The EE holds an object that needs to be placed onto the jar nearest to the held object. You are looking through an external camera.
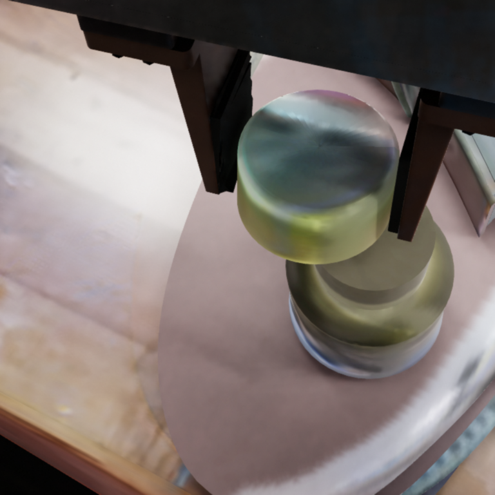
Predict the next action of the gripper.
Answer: Swing the object's back end 3° to the left and 14° nearer to the camera, pivoting on its lower end. Move the object 17 mm to the right and 7 mm nearer to the camera. Then slide it straight on.
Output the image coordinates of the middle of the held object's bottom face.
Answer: x=314, y=196
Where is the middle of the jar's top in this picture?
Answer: x=372, y=231
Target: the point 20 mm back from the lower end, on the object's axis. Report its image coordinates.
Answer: x=317, y=153
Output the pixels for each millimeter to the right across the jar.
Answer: 3.3
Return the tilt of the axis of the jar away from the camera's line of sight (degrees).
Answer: 22°
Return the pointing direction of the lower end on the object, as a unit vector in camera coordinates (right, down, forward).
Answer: [0.02, 0.57, 0.82]
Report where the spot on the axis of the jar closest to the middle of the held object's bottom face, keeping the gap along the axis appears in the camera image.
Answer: x=373, y=219
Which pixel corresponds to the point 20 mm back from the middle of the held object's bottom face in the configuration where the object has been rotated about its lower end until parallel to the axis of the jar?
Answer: x=312, y=167
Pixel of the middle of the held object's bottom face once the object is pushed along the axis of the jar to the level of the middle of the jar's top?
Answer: x=315, y=209
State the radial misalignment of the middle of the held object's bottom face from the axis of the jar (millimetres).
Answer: 19 mm
